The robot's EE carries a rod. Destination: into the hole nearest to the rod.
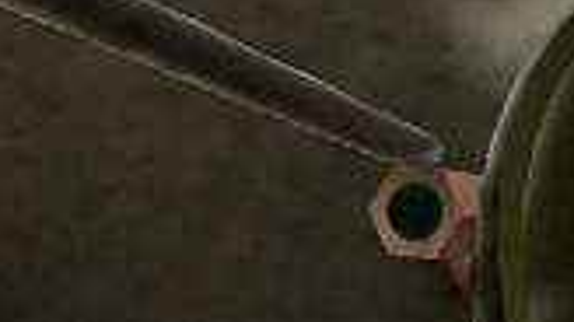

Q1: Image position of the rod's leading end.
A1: [428, 155]

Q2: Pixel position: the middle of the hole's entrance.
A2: [414, 211]

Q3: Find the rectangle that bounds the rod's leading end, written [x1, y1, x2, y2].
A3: [410, 136, 445, 175]

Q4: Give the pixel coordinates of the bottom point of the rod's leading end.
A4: [423, 175]

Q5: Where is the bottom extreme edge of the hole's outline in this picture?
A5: [411, 240]

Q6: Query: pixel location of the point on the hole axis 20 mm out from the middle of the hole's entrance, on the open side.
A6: [345, 207]

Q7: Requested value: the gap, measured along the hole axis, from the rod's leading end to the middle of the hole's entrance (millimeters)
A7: 1.9 mm

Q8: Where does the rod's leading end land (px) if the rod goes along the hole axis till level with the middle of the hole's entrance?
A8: [433, 157]

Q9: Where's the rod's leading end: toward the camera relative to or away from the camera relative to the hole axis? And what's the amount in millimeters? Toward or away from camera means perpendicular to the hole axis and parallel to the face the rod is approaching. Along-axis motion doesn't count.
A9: Toward, 1.9 mm

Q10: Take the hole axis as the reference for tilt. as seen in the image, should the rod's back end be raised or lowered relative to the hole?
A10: it should be lowered.

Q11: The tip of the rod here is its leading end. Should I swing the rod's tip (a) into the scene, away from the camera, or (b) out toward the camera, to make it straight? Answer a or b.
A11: a

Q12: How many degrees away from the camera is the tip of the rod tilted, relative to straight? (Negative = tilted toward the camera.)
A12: -8°
